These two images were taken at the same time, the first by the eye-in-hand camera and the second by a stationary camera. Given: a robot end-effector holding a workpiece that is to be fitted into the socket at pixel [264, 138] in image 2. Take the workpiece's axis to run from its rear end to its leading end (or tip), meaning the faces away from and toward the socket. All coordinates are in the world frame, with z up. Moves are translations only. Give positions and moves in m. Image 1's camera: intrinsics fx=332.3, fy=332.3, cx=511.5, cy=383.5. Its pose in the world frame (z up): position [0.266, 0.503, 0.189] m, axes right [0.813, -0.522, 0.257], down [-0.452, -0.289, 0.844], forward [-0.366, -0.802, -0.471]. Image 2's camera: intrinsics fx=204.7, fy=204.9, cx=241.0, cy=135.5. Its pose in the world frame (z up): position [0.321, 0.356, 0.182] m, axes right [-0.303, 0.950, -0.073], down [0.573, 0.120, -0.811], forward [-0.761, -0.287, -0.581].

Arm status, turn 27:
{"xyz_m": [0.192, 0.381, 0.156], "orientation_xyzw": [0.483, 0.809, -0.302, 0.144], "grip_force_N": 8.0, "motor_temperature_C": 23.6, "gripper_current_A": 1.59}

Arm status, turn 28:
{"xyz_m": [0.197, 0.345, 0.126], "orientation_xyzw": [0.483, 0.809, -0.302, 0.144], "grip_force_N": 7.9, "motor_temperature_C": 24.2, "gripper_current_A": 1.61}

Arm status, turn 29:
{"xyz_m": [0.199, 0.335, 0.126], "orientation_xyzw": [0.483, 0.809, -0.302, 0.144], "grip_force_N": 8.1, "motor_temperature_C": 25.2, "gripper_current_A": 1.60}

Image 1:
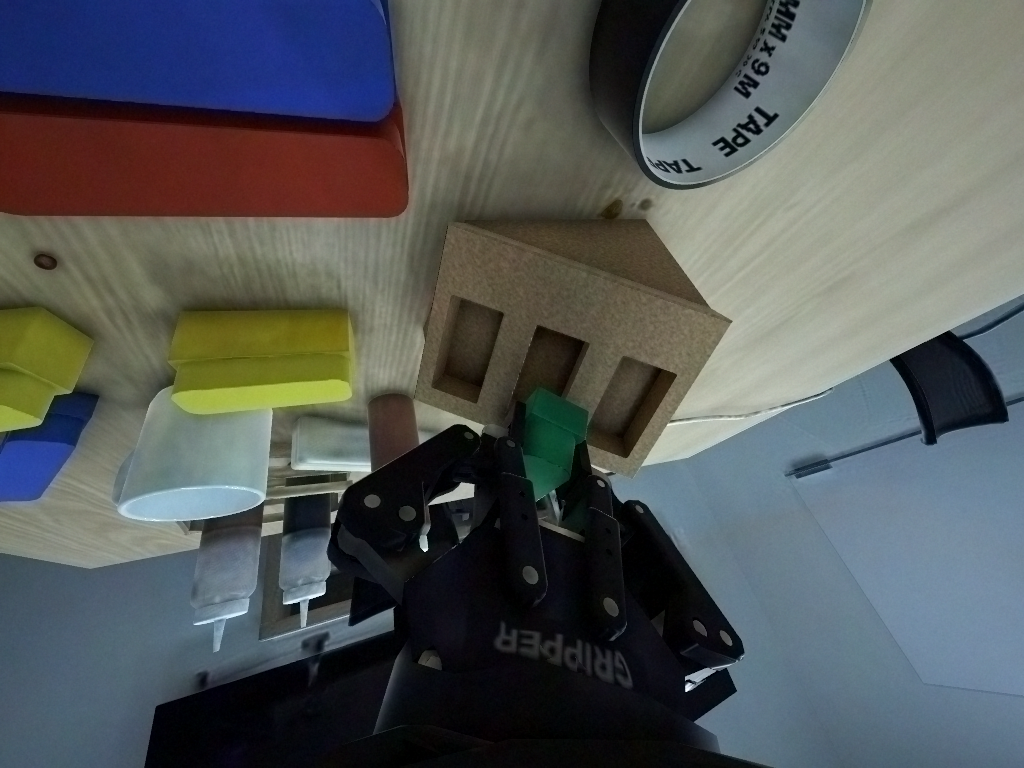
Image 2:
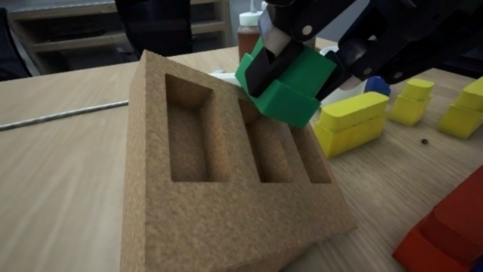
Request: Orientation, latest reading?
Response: [0.483, 0.809, -0.302, 0.144]

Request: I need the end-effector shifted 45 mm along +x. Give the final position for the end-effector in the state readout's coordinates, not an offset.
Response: [0.244, 0.335, 0.126]

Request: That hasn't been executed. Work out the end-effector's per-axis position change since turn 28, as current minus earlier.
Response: [0.002, -0.010, 0.000]

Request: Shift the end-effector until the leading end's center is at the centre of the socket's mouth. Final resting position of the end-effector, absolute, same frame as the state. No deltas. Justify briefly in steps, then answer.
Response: Now at [0.199, 0.335, 0.126]
Move by [0.014, 0.003, -0.023]
x: 0.199 + 0.014 = 0.213
y: 0.335 + 0.003 = 0.338
z: 0.126 - 0.023 = 0.103
So: [0.213, 0.338, 0.103]
